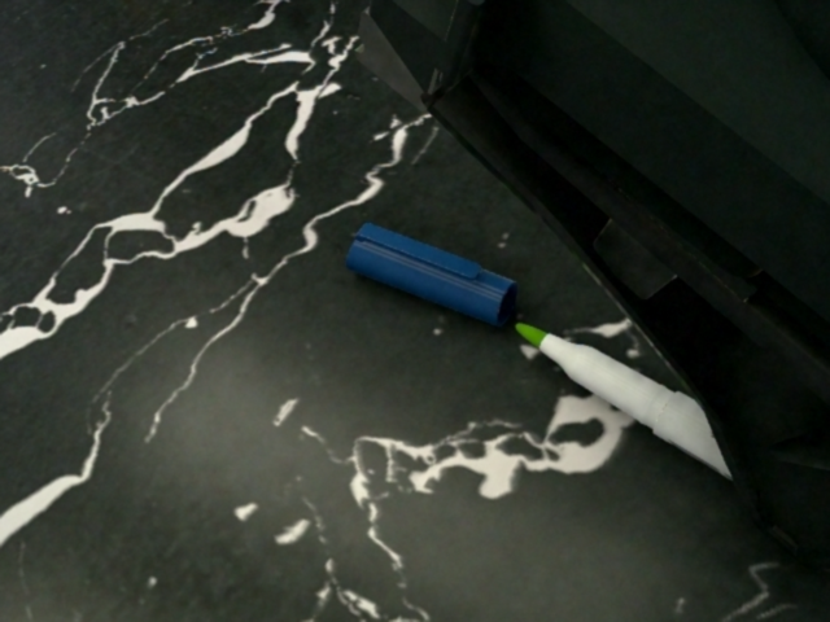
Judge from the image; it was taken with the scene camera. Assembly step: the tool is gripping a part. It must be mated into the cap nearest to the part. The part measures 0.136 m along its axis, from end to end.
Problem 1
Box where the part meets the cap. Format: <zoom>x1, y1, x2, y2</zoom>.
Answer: <zoom>450, 200, 690, 440</zoom>
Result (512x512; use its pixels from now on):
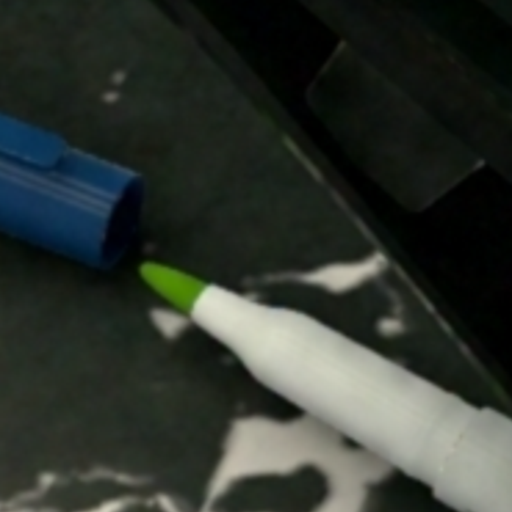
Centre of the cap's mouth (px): (122, 222)
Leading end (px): (141, 266)
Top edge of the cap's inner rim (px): (138, 181)
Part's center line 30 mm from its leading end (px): (395, 413)
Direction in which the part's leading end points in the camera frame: [-0.76, -0.47, 0.45]
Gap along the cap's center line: 0.45 cm
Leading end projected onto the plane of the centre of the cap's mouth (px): (102, 251)
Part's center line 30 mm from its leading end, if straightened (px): (419, 375)
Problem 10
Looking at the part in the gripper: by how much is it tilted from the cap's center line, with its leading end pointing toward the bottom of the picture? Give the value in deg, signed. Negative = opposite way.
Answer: -8
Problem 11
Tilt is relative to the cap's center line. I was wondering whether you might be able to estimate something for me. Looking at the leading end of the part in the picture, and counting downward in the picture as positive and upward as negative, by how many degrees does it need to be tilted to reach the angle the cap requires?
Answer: +8°
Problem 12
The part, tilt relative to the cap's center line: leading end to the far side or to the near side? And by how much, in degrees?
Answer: Far side, 5°
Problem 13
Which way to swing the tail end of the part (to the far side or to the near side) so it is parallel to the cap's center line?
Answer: Far side
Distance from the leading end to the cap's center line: 0.47 cm
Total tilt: 10°
